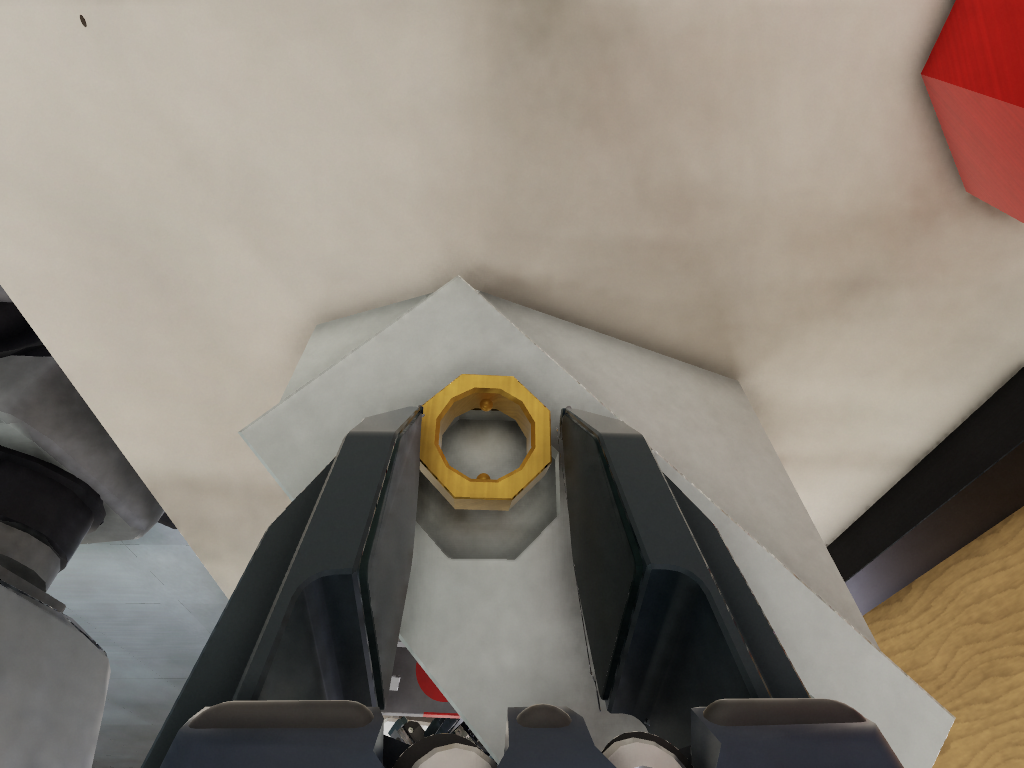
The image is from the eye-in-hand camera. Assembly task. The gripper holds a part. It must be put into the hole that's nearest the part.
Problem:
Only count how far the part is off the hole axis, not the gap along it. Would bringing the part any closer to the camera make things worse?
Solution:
No
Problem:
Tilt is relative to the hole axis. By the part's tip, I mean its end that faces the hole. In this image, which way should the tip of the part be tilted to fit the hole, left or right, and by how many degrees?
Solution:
Right, 2 degrees
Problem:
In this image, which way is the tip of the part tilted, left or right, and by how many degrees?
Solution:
Left, 2 degrees
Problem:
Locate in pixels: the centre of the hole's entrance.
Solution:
(484, 479)
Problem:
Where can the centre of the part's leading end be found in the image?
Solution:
(484, 448)
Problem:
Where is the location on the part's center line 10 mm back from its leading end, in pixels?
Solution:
(485, 432)
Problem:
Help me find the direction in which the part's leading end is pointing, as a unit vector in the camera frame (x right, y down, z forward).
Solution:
[-0.08, 0.45, 0.89]
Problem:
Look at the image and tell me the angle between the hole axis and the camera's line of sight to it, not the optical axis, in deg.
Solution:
15°
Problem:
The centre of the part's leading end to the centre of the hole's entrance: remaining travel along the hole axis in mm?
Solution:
Unclear from nearly end-on: about 0 to 7 mm. A side view would help.
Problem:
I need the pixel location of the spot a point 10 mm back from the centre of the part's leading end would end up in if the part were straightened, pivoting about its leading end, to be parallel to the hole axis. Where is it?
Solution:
(484, 433)
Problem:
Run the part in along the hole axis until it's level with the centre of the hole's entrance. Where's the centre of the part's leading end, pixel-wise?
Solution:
(484, 451)
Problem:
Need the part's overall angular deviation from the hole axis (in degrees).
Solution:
2°
